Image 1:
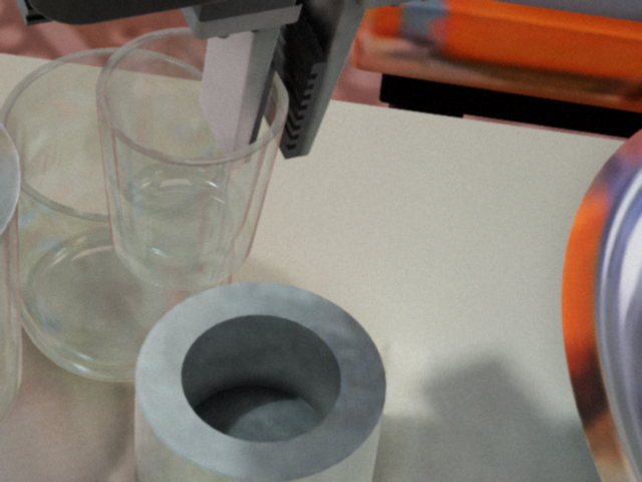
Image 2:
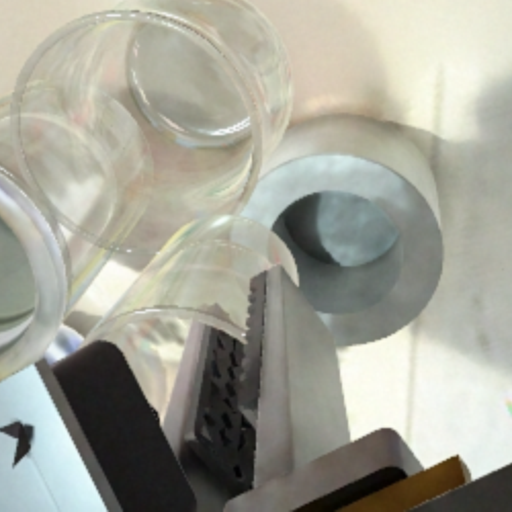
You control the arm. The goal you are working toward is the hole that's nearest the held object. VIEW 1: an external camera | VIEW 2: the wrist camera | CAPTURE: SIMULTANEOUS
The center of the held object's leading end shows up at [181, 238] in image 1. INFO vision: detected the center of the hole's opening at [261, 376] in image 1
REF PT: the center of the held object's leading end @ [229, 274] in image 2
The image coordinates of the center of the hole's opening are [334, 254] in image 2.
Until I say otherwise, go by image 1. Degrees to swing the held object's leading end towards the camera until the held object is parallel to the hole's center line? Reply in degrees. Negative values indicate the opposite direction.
1
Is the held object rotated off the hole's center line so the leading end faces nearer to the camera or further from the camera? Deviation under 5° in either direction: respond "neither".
neither
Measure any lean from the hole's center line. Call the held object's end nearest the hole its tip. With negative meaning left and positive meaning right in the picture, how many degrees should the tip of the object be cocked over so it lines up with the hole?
2°
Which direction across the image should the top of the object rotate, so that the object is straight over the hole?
Left
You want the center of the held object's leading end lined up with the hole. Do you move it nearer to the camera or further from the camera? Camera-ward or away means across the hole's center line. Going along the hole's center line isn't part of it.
Nearer
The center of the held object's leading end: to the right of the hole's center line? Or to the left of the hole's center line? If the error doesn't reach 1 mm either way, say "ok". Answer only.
Left
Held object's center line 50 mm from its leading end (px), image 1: [191, 109]
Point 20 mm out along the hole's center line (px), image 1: [265, 332]
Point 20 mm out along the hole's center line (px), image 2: [329, 285]
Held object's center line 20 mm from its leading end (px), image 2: [214, 315]
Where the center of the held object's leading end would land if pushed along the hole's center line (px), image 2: [256, 215]
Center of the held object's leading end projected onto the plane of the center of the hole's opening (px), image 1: [178, 329]
